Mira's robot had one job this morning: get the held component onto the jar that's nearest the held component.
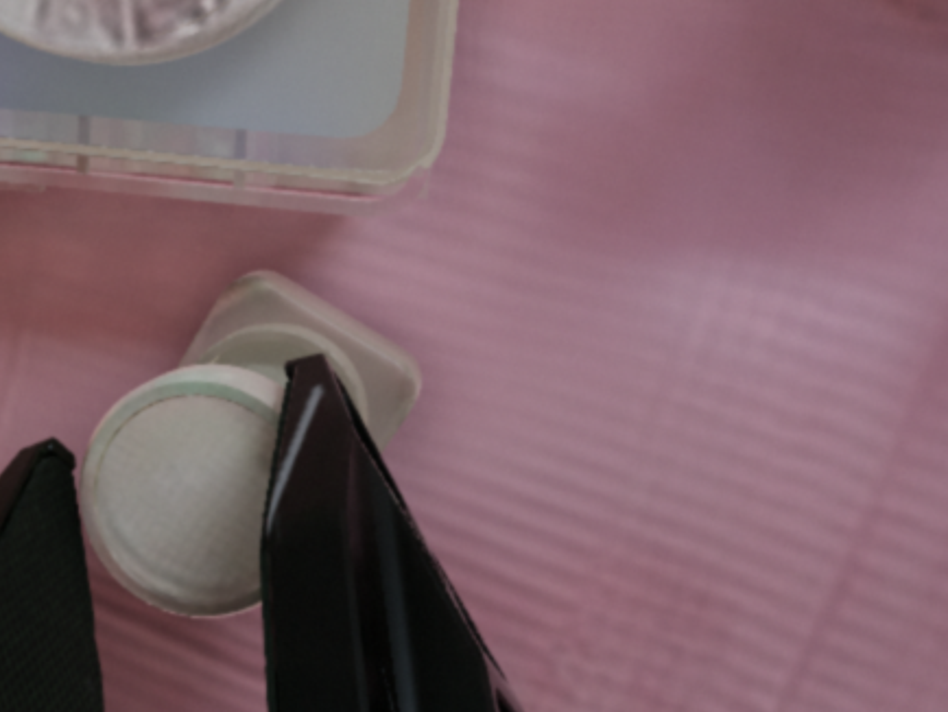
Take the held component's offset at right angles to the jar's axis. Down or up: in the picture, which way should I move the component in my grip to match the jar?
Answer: up

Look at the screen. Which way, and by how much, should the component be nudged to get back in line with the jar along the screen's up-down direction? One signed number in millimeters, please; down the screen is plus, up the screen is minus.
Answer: -6 mm

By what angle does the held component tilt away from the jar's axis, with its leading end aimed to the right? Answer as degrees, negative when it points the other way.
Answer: -1.4

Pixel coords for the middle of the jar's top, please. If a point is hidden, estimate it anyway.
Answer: (266, 421)

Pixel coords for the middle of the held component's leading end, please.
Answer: (212, 483)

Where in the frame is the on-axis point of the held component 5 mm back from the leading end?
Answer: (201, 496)

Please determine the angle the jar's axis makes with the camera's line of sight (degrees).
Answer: 21.5

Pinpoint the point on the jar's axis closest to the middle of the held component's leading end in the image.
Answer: (247, 442)

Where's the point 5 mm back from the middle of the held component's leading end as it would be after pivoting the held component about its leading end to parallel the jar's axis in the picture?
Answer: (200, 496)

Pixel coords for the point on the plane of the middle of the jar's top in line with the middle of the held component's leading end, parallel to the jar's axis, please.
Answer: (234, 459)
